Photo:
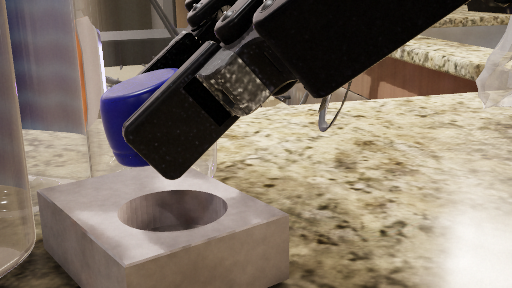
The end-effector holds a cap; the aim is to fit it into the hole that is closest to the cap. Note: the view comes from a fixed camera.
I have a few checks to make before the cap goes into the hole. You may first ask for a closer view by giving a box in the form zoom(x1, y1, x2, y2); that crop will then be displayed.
zoom(20, 8, 300, 288)
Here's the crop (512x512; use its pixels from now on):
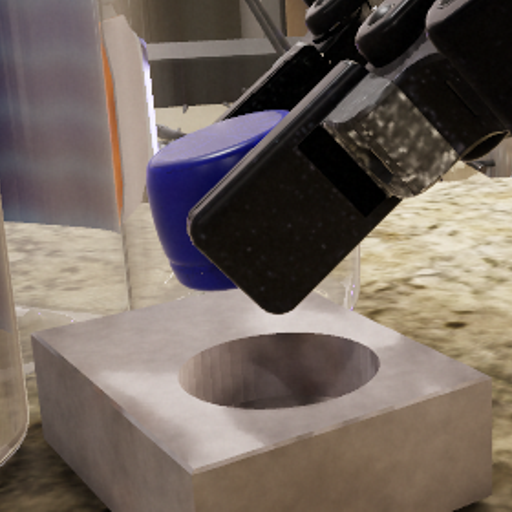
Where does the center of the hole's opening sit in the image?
(279, 367)
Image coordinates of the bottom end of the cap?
(263, 254)
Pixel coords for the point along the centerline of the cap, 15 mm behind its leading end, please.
(233, 176)
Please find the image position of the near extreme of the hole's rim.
(282, 408)
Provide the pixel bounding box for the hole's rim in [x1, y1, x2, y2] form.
[177, 332, 379, 409]
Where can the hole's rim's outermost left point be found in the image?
(177, 375)
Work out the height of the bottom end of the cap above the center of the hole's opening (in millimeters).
22
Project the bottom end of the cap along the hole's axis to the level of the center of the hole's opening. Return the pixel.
(270, 369)
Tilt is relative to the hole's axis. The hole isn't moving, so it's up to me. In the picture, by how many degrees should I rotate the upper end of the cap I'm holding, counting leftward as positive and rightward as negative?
-16°
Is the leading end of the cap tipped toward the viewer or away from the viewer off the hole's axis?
away
